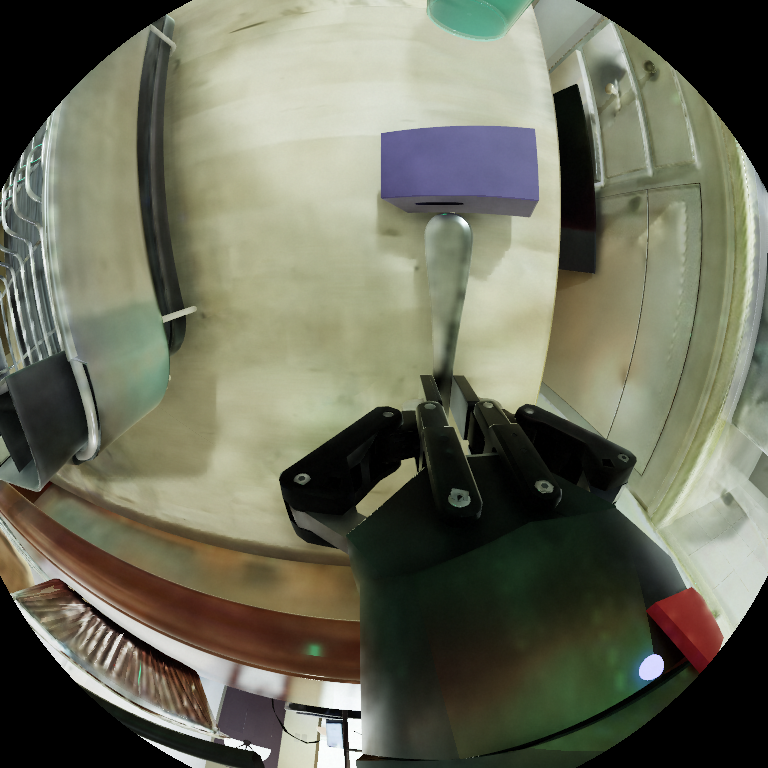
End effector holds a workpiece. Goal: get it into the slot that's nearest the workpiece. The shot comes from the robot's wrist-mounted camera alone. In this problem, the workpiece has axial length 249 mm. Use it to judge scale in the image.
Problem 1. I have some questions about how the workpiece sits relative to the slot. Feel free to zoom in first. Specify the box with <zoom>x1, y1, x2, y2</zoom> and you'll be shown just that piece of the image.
<zoom>320, 120, 560, 360</zoom>
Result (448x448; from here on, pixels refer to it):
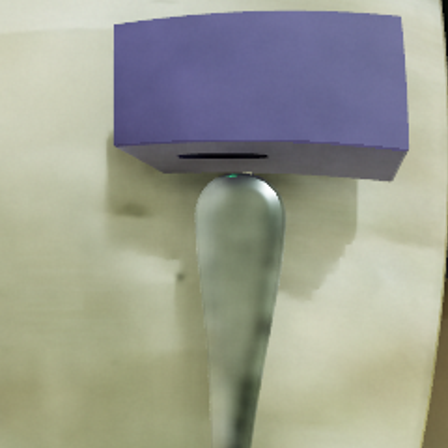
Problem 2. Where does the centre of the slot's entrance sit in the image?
(222, 156)
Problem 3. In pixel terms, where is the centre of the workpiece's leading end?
(240, 173)
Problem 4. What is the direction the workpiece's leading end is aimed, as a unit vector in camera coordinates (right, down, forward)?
[-0.01, -0.91, -0.41]
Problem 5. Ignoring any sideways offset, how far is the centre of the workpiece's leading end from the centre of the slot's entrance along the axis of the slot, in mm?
5.7 mm
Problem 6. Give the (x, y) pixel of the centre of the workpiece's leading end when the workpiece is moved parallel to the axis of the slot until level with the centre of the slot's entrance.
(240, 153)
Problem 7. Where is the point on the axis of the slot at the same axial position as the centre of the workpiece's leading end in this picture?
(222, 175)
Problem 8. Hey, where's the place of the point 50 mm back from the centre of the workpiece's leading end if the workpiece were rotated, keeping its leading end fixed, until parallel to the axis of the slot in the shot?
(235, 350)
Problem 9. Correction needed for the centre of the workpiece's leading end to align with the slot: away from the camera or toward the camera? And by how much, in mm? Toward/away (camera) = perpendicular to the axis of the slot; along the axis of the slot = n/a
Can't tell exactly from this view: somewhere between 1.0 mm toward and 10.0 mm away. A closer look or another angle would help.
